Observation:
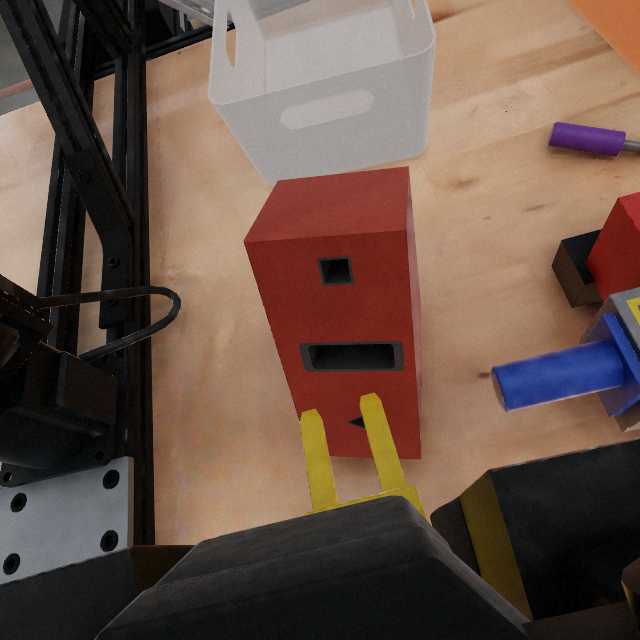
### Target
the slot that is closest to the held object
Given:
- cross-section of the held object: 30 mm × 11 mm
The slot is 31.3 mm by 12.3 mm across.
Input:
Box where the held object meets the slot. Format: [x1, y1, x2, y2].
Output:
[200, 300, 500, 600]
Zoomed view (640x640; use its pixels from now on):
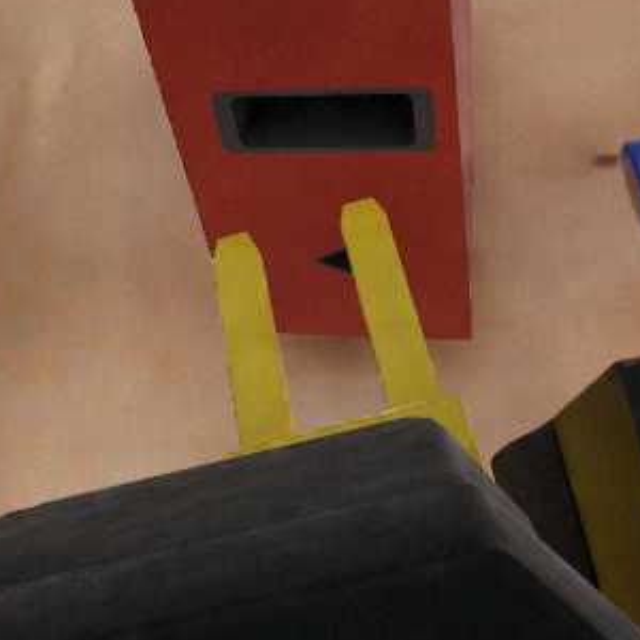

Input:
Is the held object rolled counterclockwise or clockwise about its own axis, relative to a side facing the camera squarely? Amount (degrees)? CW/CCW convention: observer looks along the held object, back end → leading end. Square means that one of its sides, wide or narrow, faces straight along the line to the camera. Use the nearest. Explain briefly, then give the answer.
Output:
Across its leading end, its midline runs from (216,241) to (375,198)
Square to the camera, that would run from (214,238) to (376,201)
So it's rolled about 4° counterclockwise
Final answer: Counterclockwise, 4°

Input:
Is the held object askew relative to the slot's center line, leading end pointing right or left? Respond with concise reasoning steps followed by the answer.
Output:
Leading end at (295,220)
30 mm back along its center line: (339,414)
If it were straight, that would be at (264,404)
The difference has a component of 76.9 px right
At about 7.98 px/mm, that's 76.9 / 7.98 = 9.6 mm
Its back end leans asin(9.6 / 30) = 19° that way, so its leading end points left
Final answer: Left

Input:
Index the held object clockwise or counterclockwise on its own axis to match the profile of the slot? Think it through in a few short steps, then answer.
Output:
Across its leading end, its midline runs from (216,241) to (375,198)
Matched to the slot, that would run from (215,239) to (375,200)
So it's rolled about 3° counterclockwise
Final answer: Clockwise

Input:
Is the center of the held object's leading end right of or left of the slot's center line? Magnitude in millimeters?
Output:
Left, 1.8 mm

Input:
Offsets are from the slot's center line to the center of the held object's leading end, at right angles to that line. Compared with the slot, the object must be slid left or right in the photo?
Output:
Right

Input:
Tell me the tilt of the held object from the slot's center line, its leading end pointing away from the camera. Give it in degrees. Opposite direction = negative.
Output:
-4

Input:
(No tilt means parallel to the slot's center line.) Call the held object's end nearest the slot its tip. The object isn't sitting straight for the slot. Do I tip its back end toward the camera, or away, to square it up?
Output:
Toward

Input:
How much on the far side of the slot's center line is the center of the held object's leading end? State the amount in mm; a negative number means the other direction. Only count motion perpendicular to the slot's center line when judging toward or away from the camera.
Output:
-5.6

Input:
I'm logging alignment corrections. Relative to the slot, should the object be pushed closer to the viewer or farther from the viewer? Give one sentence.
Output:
It should be pushed farther from the viewer.
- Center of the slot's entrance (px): (322,121)
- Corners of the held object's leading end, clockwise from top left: (214,237), (374,193), (376,203), (218,246)
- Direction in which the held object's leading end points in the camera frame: [-0.16, -0.70, 0.70]
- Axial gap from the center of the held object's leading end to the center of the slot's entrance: 27.3 mm
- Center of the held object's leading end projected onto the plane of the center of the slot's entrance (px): (316,96)
